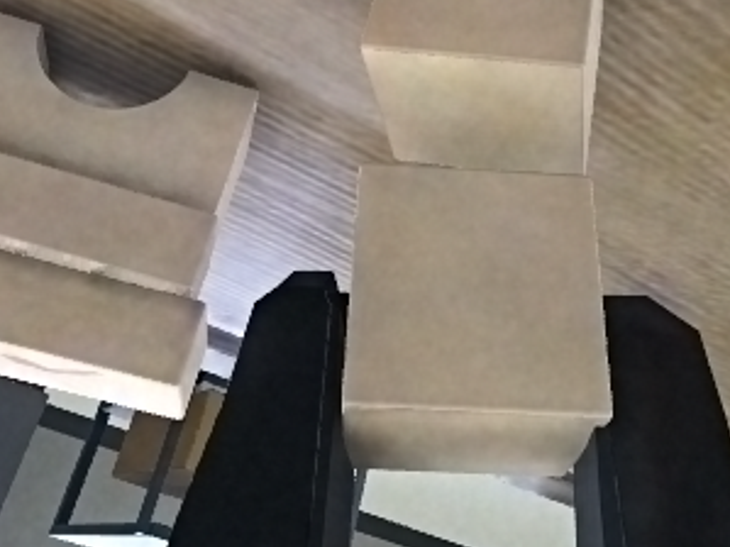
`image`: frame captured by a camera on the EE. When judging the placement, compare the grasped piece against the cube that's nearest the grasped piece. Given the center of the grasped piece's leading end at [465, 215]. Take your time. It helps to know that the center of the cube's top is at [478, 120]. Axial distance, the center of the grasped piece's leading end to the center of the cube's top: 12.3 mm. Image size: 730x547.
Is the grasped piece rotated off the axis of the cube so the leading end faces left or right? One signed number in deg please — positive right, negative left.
-10

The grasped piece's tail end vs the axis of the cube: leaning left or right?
Right

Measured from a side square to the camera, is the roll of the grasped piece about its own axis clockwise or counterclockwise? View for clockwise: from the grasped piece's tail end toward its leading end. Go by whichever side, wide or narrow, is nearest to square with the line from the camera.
Clockwise

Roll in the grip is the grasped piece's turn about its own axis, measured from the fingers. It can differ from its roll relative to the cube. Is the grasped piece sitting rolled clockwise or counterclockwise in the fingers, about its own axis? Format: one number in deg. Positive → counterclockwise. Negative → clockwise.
-5

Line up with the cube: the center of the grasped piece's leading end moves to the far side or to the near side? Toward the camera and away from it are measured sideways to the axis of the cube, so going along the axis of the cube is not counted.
Near side

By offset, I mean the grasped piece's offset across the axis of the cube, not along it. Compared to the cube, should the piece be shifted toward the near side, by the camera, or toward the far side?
Toward the near side, 5 mm.

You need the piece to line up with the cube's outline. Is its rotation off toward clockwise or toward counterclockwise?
It's off toward clockwise.

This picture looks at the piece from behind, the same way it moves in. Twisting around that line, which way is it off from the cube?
Clockwise.

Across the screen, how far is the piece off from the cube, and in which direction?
1 mm to the right

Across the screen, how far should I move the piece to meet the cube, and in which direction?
1 mm to the left
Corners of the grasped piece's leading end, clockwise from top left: [359, 157], [591, 169], [552, 262], [359, 253]
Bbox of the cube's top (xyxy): [356, 47, 586, 183]
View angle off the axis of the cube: 59°
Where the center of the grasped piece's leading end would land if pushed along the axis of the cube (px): [479, 138]
